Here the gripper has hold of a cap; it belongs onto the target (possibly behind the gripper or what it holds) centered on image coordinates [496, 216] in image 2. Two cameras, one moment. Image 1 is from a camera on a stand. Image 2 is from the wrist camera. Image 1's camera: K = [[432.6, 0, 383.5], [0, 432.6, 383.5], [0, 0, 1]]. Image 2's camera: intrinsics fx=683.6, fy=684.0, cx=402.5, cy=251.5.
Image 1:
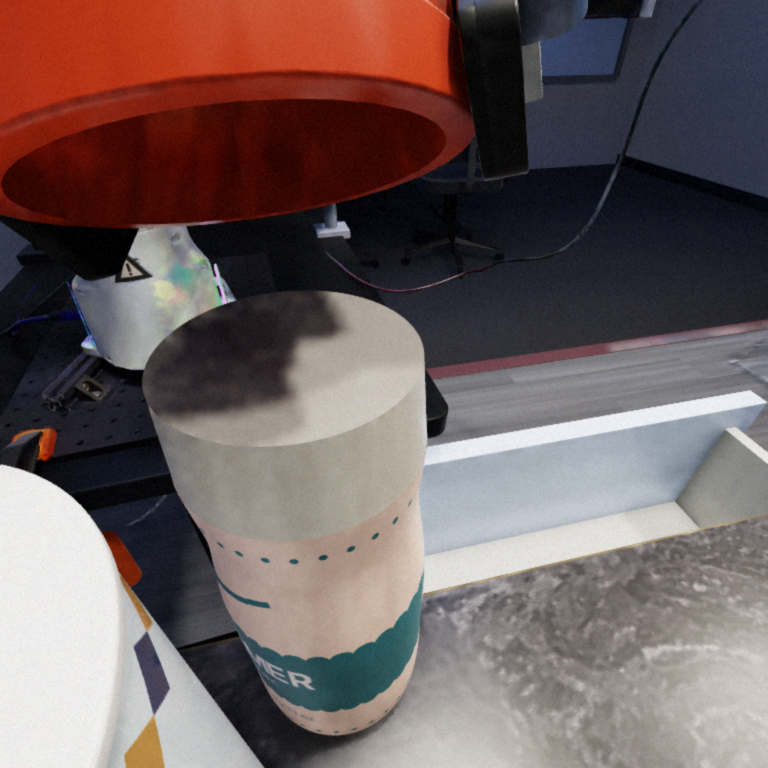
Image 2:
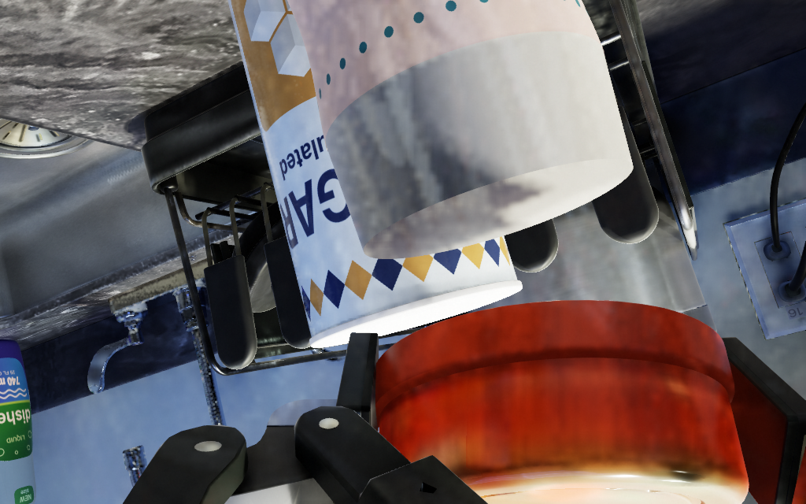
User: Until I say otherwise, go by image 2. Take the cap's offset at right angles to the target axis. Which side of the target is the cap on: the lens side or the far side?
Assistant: the far side

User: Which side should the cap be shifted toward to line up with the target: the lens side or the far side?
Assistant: the lens side

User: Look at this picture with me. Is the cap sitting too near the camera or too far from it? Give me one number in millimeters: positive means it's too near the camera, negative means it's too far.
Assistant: -4.8 mm

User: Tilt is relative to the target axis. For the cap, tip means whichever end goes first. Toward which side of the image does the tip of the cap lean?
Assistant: Right

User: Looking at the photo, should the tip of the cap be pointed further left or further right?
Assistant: It should be pointed further left.

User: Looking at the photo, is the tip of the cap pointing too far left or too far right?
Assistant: It's pointing too far right.

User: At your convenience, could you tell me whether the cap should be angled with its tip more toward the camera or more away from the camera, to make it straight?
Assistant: Toward

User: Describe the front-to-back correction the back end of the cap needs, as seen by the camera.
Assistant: Leaning away from the camera
